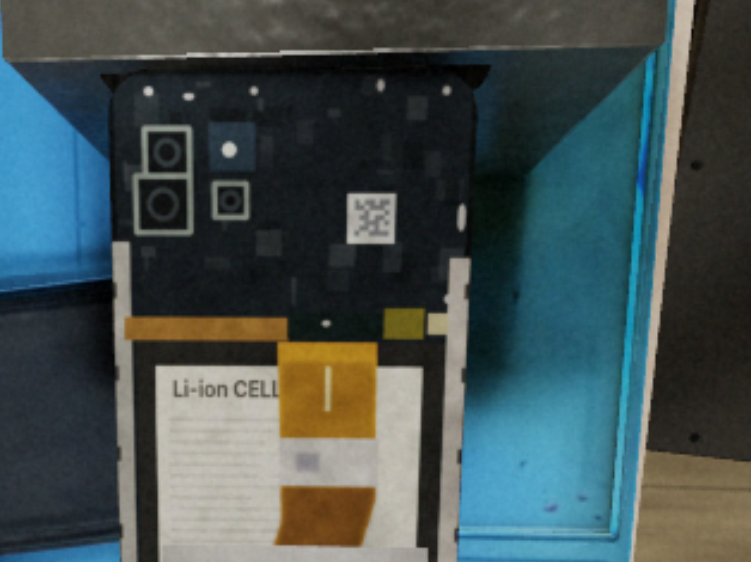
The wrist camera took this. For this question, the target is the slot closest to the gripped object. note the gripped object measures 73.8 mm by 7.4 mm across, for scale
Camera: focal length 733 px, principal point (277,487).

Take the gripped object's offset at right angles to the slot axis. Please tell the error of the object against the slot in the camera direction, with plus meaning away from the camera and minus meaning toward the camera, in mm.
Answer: -6.6 mm
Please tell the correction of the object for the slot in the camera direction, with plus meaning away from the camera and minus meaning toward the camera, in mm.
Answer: +6.6 mm
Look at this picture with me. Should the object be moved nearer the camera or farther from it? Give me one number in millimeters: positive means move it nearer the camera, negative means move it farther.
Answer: -6.6 mm
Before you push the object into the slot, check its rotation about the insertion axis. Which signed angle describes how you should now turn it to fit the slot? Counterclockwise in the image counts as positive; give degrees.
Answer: +2°
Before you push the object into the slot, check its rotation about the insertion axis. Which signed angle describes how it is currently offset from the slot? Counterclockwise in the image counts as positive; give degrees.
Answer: -2°
